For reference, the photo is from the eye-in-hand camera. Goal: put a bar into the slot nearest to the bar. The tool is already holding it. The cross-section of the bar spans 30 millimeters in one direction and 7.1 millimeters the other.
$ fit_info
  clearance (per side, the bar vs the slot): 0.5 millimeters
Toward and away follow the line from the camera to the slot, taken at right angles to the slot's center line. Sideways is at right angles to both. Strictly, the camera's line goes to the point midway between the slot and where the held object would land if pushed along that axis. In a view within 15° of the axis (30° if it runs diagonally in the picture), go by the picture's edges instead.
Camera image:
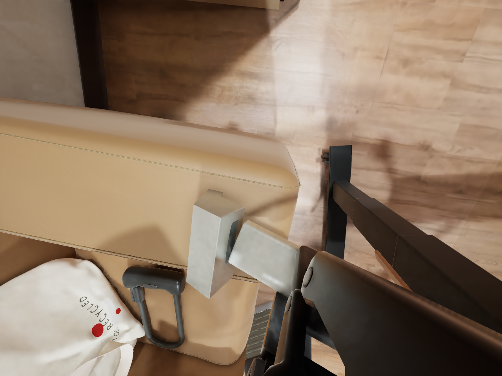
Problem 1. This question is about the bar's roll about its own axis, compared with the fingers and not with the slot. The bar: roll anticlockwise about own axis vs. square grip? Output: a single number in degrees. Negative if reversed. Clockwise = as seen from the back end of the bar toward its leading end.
-8

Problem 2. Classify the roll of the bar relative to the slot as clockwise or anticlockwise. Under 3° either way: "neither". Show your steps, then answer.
Across its leading end, its midline runs from (228, 260) to (245, 220)
Matched to the slot, that would run from (230, 258) to (243, 221)
So it's rolled about 10° clockwise
Answer: clockwise

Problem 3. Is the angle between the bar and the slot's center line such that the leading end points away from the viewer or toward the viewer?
toward
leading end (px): (236, 241)
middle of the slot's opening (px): (231, 242)
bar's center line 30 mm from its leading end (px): (279, 265)
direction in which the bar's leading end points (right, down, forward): [-0.88, -0.41, 0.24]
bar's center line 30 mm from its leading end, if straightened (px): (279, 264)
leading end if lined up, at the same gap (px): (235, 244)
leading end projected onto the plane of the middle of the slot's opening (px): (232, 239)
